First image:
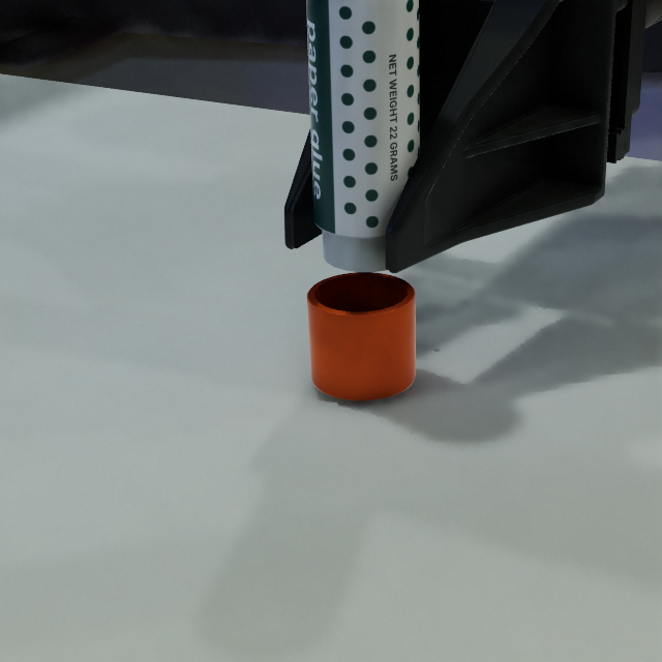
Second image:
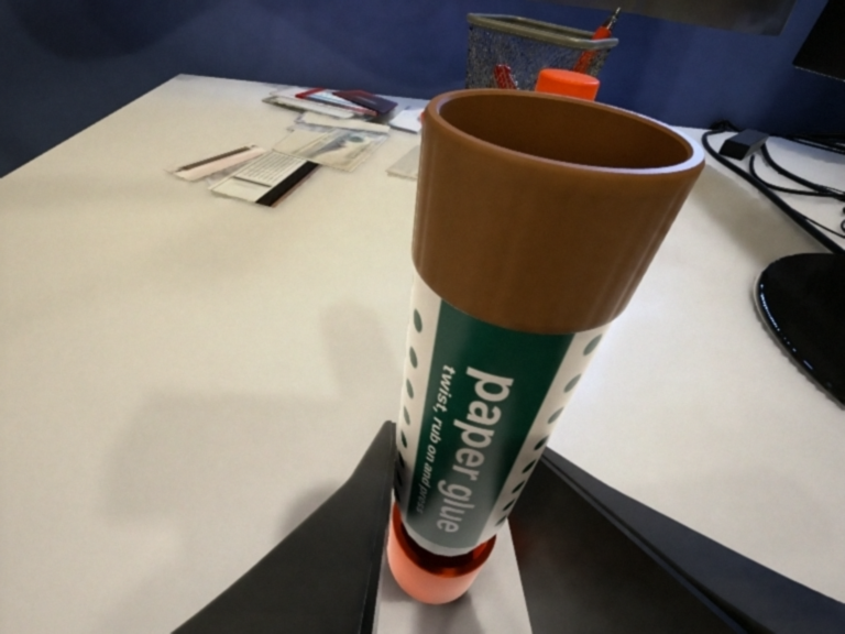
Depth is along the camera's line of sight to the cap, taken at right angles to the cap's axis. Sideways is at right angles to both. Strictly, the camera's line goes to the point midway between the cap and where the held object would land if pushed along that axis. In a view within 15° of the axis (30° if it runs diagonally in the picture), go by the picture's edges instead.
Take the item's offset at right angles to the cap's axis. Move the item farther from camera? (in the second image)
Yes

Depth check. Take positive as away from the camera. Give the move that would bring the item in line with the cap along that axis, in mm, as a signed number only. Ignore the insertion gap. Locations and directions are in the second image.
+2.0

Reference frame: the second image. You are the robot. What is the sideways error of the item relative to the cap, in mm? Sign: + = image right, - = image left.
-0.8 mm
